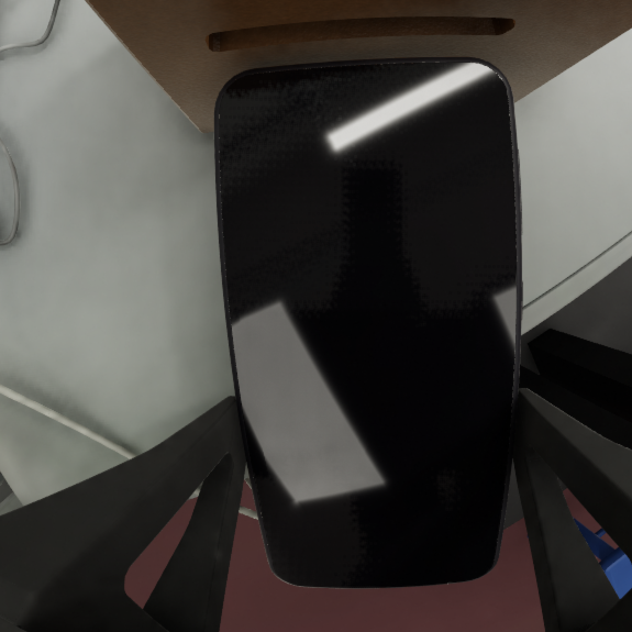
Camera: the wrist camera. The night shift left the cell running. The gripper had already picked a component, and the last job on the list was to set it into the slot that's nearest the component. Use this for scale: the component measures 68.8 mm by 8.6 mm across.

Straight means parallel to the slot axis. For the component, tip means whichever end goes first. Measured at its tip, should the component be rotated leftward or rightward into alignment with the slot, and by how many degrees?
Leftward, 5.3°
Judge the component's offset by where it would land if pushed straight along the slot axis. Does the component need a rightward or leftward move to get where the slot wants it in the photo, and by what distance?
Rightward, 2.9 mm
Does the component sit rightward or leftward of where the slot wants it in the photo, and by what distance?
Leftward, 2.9 mm
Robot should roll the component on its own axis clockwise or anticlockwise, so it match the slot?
clockwise
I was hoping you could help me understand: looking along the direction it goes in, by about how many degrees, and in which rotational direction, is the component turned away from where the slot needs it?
9.9° counterclockwise
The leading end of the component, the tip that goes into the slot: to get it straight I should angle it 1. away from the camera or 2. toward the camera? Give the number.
1
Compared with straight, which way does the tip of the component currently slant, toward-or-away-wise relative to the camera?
Toward the camera
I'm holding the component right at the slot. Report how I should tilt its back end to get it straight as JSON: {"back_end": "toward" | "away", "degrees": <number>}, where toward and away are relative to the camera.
{"back_end": "toward", "degrees": 4.0}
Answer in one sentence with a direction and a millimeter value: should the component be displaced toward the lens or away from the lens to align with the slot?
It should be displaced 7.1 mm toward the lens.
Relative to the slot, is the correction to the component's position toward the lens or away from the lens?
Toward the lens
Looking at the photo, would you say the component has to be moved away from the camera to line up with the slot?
No
